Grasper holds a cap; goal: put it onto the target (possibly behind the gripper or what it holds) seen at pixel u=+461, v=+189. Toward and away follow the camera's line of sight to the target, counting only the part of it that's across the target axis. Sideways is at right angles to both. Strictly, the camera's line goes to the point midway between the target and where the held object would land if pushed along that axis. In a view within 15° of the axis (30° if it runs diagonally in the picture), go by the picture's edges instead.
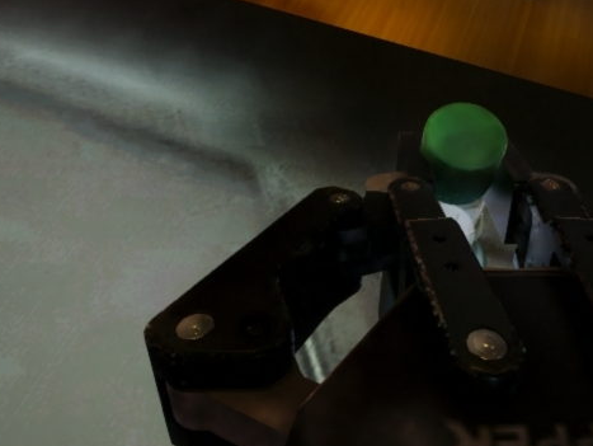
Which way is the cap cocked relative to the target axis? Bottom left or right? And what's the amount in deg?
0°
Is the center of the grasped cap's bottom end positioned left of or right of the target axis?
Left
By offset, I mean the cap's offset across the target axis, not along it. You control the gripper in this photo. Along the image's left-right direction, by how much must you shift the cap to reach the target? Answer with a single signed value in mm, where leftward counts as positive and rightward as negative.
-4.0 mm
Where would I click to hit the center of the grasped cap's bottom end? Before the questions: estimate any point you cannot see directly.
(454, 172)
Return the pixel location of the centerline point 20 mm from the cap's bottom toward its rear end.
(464, 138)
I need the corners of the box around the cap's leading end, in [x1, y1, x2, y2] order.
[417, 142, 490, 205]
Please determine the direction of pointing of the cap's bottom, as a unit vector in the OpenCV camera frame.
[-0.04, 0.53, 0.85]
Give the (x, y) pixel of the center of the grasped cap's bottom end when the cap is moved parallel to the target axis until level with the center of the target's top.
(450, 185)
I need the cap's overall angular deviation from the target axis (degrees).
2°
